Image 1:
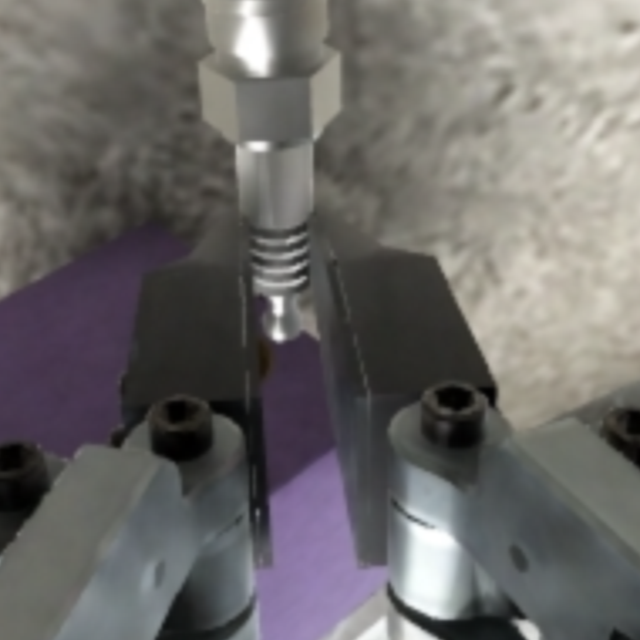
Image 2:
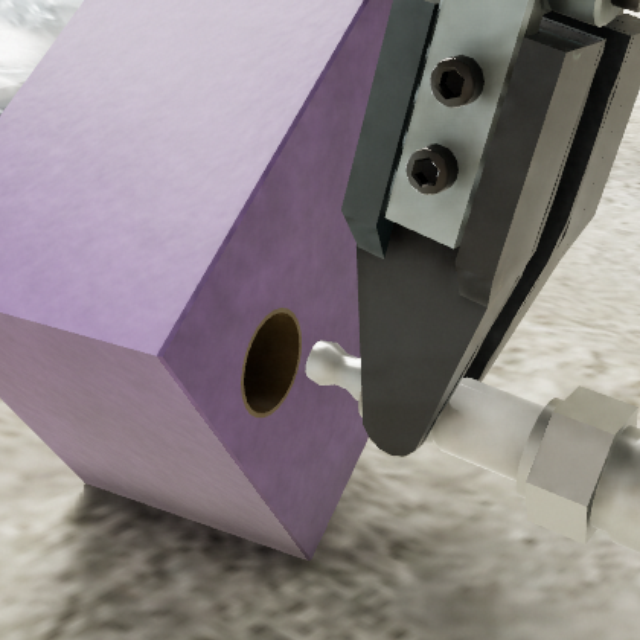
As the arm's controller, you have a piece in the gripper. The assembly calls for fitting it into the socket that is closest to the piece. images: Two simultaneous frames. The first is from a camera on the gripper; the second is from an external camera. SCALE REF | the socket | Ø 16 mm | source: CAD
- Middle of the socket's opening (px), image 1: (223, 362)
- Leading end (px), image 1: (283, 330)
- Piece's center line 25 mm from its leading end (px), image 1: (275, 187)
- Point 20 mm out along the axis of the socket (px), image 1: (211, 273)
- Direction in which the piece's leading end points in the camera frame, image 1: [0.07, 0.83, 0.55]
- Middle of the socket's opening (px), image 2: (272, 363)
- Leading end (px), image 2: (316, 359)
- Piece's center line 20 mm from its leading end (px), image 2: (442, 409)
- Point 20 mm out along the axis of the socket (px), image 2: (387, 393)
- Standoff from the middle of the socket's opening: 13.7 mm
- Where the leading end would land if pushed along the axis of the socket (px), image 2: (235, 337)
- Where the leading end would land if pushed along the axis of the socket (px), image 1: (287, 390)
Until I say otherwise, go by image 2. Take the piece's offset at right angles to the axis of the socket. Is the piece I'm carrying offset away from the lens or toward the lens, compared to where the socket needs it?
It's offset toward the lens.
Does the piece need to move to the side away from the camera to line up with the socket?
Yes
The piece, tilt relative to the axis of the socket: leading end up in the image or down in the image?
Up
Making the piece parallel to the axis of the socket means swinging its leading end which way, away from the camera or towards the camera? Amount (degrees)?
2 deg away
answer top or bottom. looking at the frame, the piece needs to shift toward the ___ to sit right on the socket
bottom
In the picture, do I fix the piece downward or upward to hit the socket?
Fix it downward in the picture.
